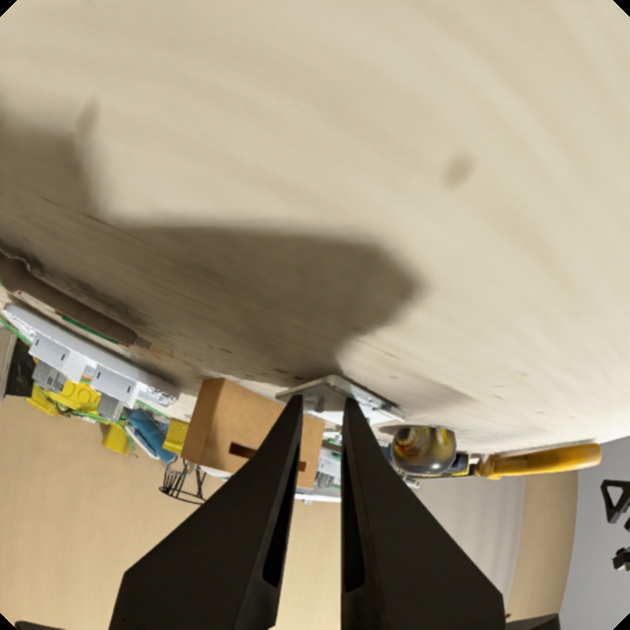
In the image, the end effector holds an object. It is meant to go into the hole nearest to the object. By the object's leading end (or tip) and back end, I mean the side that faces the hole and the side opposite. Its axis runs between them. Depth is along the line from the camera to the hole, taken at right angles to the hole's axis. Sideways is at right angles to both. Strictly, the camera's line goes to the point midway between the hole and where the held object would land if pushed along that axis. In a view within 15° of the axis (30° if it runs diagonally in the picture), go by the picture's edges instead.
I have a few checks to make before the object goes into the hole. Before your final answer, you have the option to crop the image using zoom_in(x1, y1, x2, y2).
zoom_in(200, 230, 490, 520)
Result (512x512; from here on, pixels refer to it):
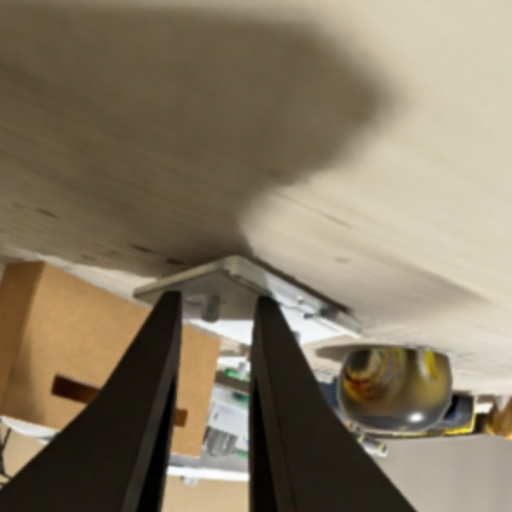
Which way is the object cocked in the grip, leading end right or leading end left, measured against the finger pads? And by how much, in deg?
left, 47 deg
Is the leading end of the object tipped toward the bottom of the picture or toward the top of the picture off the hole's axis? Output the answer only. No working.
down
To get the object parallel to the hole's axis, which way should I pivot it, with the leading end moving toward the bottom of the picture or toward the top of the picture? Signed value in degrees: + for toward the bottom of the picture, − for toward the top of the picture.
-9
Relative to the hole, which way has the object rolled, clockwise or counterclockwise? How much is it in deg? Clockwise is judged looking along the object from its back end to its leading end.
0 deg
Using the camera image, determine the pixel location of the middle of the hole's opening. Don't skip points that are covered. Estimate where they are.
[126, 404]
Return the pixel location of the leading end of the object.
[206, 325]
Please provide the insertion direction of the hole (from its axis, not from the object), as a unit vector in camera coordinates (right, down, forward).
[-0.75, 0.22, 0.62]
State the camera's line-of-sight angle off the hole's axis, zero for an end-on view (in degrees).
41 deg
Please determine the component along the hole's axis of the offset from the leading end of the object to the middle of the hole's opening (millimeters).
29.3 mm
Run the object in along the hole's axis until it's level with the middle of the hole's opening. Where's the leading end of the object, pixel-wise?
[119, 323]
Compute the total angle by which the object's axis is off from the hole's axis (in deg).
9 deg
